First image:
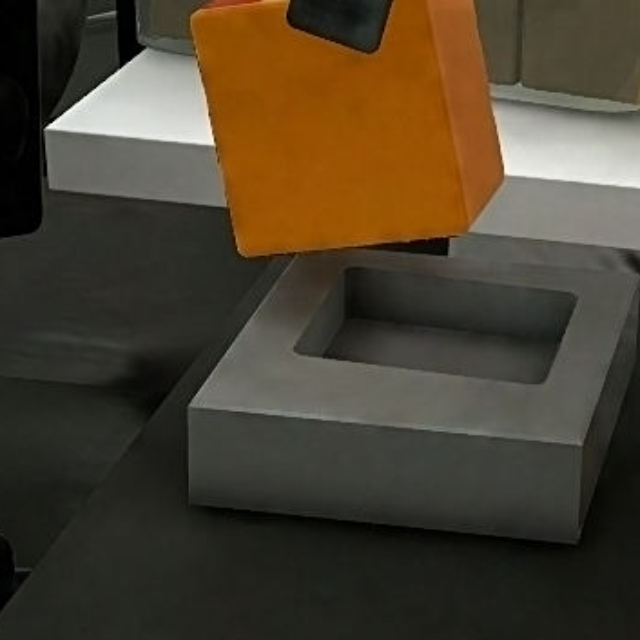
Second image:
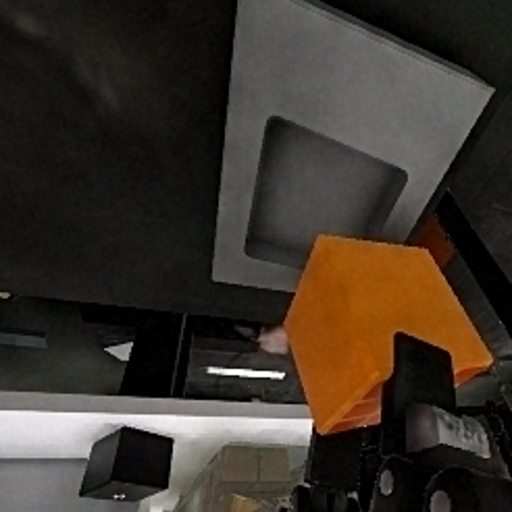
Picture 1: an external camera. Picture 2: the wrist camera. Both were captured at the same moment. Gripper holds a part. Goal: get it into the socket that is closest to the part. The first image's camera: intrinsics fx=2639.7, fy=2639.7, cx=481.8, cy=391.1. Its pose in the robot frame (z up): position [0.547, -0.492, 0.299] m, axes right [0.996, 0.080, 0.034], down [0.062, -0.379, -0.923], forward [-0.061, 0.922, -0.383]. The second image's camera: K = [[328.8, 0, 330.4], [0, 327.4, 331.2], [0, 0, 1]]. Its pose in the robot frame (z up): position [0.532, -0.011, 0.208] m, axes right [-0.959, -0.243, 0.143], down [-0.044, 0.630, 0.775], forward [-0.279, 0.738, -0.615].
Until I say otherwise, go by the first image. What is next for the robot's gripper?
Tilt the part's back end 10.7° right and 7.4° to the near side, pivoting on its leading end. Move the part 15.0 mm right and 24.9 mm to the near side. Then push it straight in.
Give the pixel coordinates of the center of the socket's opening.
(440, 322)
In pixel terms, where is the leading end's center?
(376, 221)
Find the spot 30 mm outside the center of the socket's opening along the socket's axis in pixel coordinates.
(443, 195)
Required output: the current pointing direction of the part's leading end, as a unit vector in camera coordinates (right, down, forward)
[0.16, 0.95, 0.26]
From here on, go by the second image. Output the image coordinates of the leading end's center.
(351, 286)
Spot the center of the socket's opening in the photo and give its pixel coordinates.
(321, 217)
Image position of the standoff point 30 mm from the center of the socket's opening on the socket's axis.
(331, 263)
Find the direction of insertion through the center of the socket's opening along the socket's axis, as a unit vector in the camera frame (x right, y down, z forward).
[-0.14, -0.78, 0.62]
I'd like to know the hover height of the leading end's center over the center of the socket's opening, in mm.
15.1 mm
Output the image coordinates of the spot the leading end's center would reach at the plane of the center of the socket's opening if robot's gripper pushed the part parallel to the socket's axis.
(345, 264)
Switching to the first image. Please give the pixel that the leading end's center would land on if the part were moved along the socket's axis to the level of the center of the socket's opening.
(375, 282)
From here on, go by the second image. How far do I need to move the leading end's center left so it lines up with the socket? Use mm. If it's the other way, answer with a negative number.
5.3
